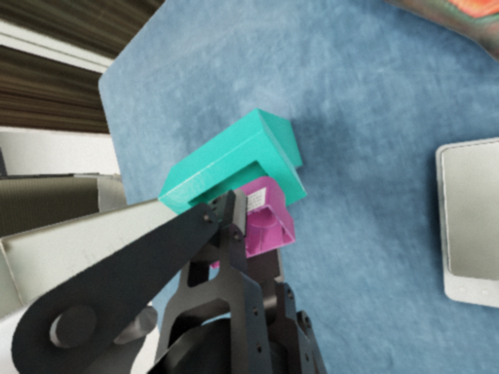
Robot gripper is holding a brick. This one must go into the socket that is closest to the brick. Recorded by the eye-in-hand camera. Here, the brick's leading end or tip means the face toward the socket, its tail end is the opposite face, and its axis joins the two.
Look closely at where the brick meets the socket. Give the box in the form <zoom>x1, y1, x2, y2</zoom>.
<zoom>140, 80, 330, 270</zoom>
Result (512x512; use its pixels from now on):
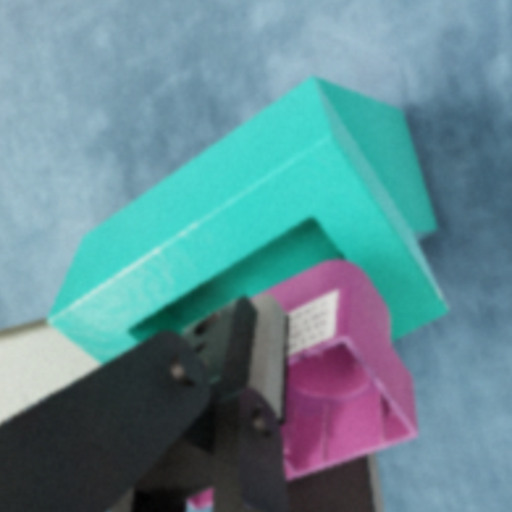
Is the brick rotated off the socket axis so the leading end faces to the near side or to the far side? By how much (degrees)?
3° to the far side
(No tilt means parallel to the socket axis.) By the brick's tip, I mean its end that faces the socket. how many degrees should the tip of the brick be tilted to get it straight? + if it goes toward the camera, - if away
+3°
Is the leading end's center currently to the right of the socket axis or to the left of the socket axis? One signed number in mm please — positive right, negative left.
+8.8
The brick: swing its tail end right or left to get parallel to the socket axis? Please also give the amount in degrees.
10° right
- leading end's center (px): (281, 331)
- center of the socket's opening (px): (249, 314)
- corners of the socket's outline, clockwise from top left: (125, 330), (312, 214), (375, 297), (199, 393)
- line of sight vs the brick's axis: 39°
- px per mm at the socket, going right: 3.5
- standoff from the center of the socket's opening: 6.2 mm
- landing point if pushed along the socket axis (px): (280, 317)
